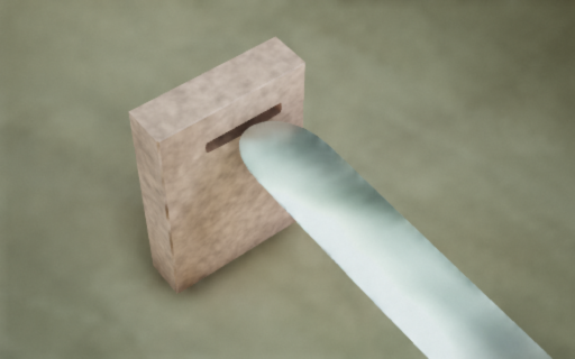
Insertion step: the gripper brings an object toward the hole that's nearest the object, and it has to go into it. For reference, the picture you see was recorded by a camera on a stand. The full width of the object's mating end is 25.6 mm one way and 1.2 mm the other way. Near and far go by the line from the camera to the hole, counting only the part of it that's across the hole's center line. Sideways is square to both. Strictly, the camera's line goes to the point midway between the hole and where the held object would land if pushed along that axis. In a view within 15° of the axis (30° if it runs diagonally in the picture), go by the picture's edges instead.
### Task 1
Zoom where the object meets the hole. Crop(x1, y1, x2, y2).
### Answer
crop(80, 0, 430, 350)
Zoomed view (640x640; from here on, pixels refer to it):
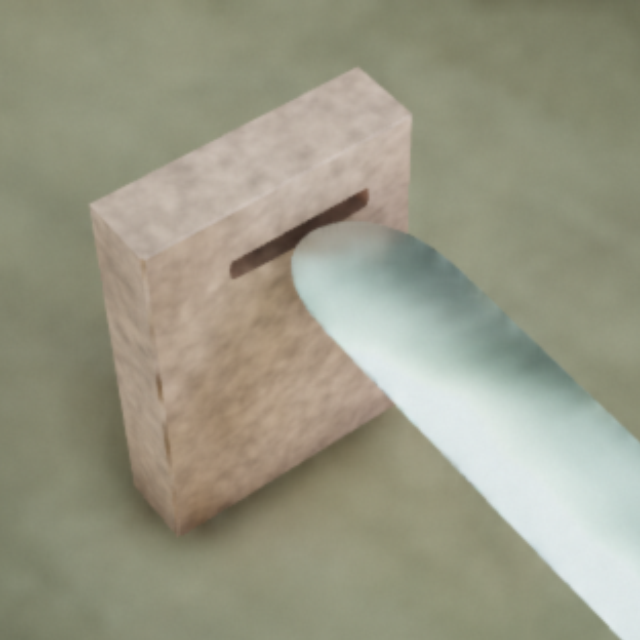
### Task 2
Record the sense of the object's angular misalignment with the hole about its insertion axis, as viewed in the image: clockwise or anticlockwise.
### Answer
clockwise
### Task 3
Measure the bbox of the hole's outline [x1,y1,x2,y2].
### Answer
[229, 189, 368, 278]
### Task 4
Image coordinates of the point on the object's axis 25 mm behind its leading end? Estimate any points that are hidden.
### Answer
(411,318)
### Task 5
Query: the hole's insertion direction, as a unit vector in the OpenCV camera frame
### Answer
[-0.62, -0.61, 0.50]
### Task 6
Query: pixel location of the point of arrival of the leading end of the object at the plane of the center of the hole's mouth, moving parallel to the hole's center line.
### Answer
(311,217)
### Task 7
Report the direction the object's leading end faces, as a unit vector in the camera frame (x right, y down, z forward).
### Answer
[-0.60, -0.61, 0.51]
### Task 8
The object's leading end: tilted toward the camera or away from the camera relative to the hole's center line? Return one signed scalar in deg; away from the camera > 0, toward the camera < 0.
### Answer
1
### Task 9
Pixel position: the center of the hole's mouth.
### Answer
(300,234)
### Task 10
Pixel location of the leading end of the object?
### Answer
(321,227)
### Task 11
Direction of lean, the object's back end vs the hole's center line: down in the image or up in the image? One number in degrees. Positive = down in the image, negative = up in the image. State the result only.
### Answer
1
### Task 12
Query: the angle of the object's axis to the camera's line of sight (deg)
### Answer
56
